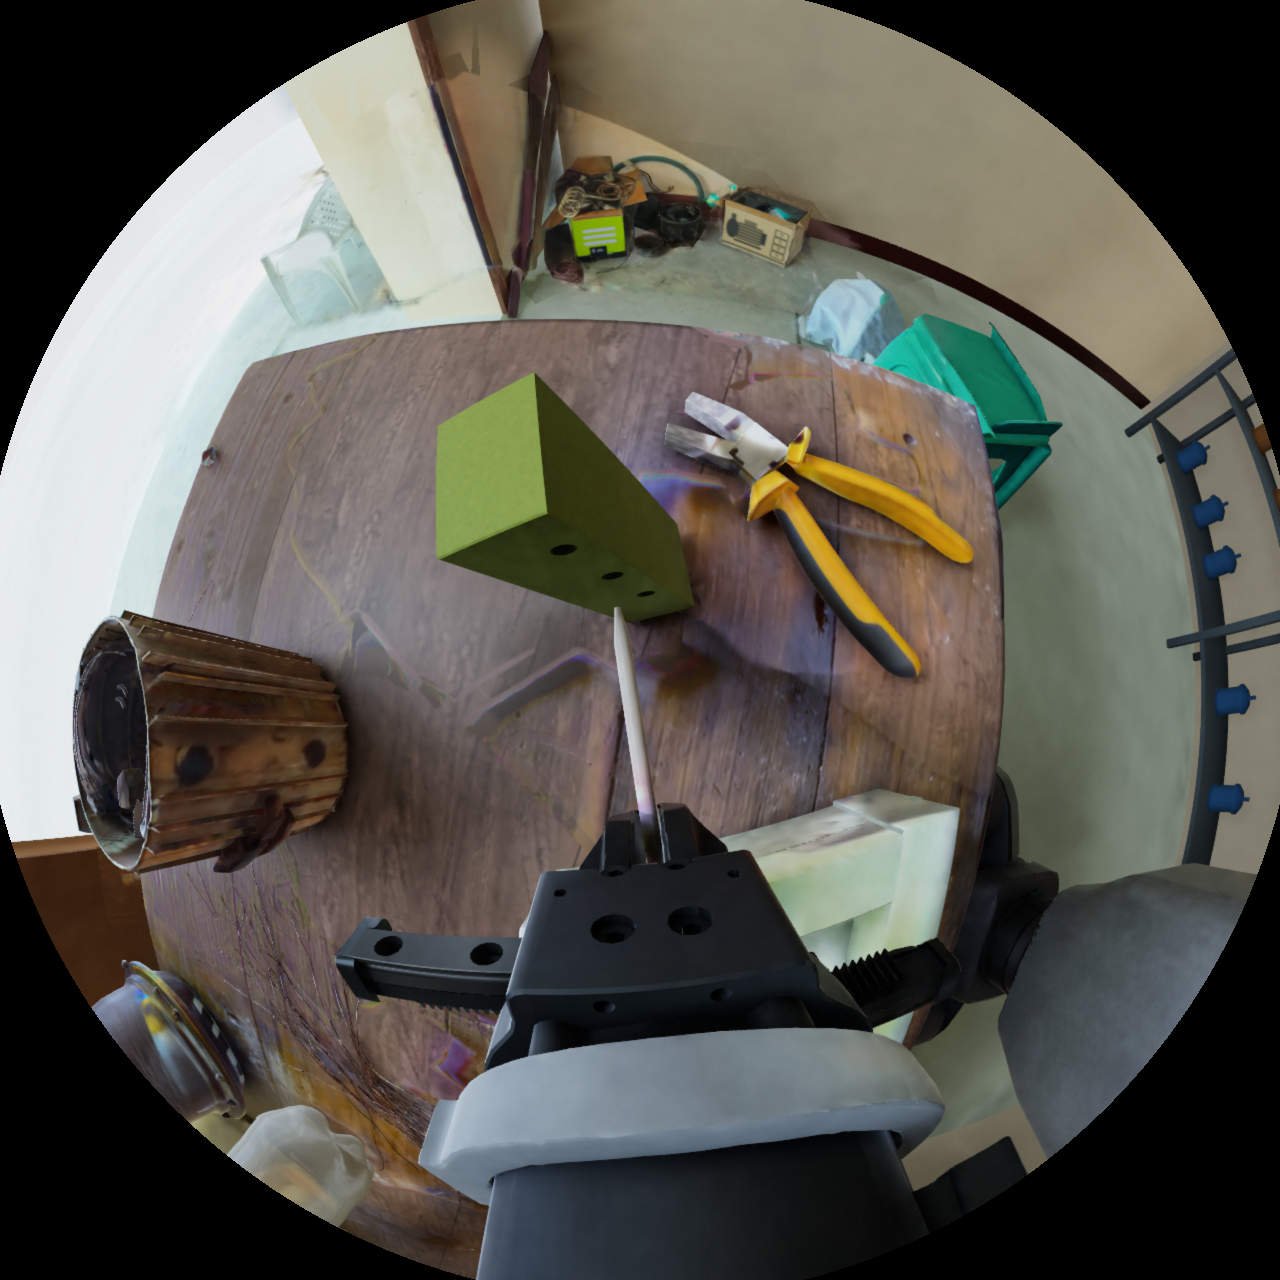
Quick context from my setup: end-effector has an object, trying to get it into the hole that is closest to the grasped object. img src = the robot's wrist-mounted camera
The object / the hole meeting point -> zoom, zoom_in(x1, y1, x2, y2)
zoom_in(550, 530, 670, 650)
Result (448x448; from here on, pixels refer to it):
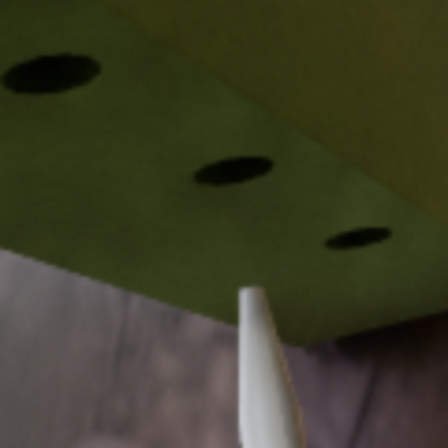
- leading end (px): (251, 289)
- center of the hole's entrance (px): (233, 171)
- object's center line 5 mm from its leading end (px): (259, 342)
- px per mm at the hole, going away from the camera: 3.3
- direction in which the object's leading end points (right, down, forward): [-0.16, -0.96, 0.24]
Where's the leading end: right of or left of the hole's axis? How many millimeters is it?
left, 0.1 mm
